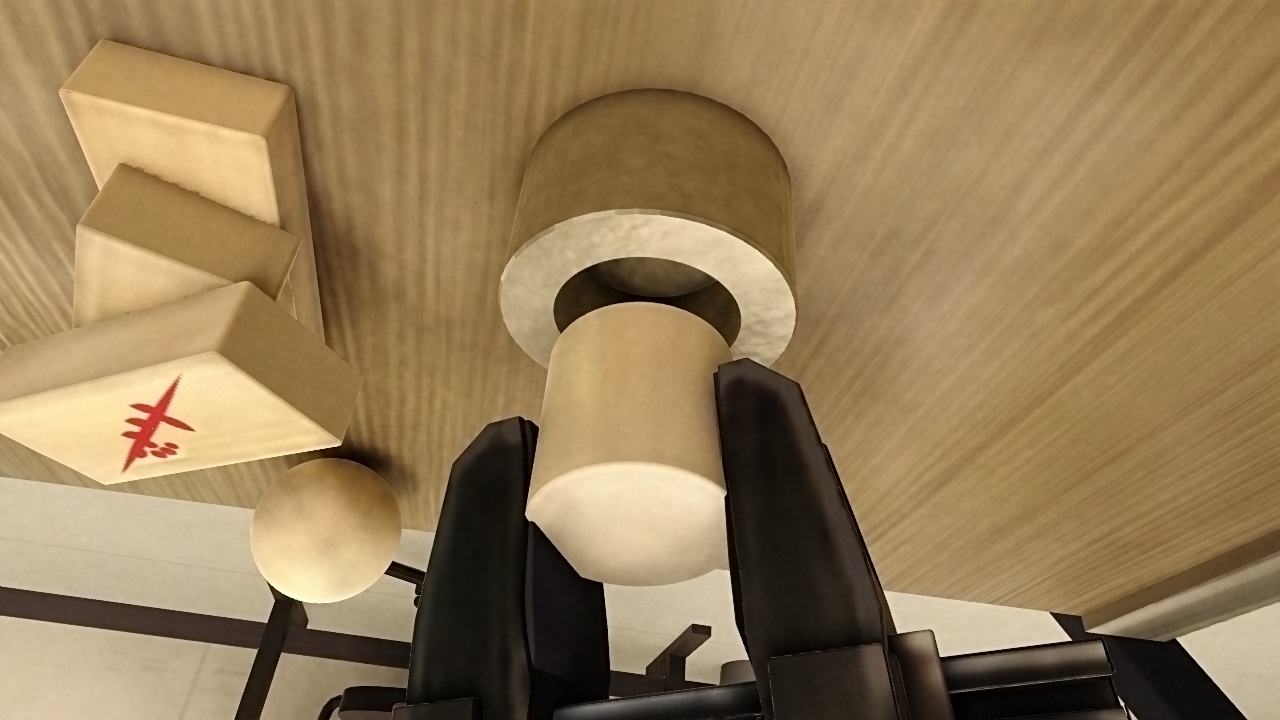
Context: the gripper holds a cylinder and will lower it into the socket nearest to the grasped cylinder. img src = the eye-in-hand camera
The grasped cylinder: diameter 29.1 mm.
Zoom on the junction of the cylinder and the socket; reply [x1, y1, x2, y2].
[440, 160, 910, 630]
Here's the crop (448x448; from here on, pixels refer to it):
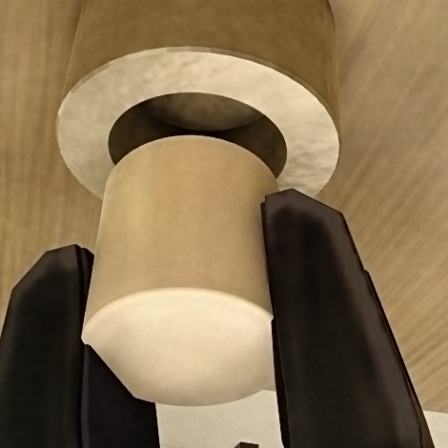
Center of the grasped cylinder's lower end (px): (192, 200)

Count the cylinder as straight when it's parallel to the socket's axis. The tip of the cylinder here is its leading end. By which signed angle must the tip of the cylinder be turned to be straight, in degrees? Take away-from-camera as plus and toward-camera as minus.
-10°
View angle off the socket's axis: 52°
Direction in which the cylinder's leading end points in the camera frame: [0.03, -0.71, 0.71]
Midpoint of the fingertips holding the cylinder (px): (188, 253)

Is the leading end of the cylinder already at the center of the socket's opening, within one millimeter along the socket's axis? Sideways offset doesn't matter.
No
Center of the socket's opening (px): (197, 153)
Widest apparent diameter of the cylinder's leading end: 175 px
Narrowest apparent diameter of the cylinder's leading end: 122 px

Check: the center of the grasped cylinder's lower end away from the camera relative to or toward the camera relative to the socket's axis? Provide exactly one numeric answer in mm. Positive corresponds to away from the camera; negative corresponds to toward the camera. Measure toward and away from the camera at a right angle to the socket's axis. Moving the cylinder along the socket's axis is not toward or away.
2.2

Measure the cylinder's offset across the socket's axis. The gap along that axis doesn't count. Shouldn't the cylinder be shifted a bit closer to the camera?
Yes
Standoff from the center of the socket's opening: 8.3 mm
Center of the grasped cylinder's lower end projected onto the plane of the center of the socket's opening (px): (195, 161)

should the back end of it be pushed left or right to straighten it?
left

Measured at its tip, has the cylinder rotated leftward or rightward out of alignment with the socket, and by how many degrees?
Leftward, 2°
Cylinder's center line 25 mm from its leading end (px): (186, 326)
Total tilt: 10°
